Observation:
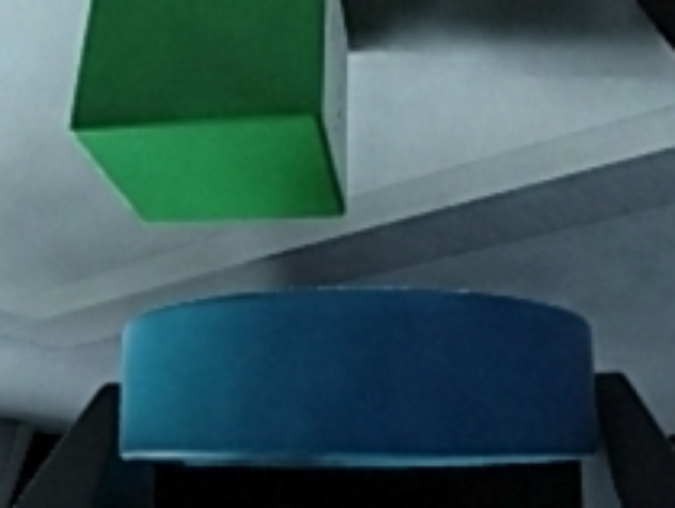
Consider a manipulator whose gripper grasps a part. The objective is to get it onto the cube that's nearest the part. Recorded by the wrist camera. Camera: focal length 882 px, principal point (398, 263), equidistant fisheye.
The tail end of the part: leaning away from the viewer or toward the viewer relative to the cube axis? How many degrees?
away, 5 degrees
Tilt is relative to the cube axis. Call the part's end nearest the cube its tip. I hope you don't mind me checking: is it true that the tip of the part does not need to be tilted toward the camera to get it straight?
Yes
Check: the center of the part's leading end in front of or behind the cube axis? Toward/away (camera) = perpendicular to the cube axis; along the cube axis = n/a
behind
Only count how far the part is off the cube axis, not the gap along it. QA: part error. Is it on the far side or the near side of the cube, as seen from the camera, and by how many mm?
Far side, 4 mm
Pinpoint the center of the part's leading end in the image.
(357, 335)
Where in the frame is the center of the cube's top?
(218, 179)
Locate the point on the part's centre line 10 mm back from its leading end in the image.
(358, 424)
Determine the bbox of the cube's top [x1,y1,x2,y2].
[62, 116, 349, 226]
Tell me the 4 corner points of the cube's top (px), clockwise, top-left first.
(62, 131), (324, 116), (349, 219), (140, 226)
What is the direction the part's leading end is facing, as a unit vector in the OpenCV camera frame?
[-0.01, -0.97, 0.24]
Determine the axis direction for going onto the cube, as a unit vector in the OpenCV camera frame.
[-0.02, -0.95, 0.32]
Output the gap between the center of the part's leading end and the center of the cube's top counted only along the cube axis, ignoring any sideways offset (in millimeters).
17 mm
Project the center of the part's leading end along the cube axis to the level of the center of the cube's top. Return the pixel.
(357, 196)
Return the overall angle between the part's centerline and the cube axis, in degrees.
5 degrees
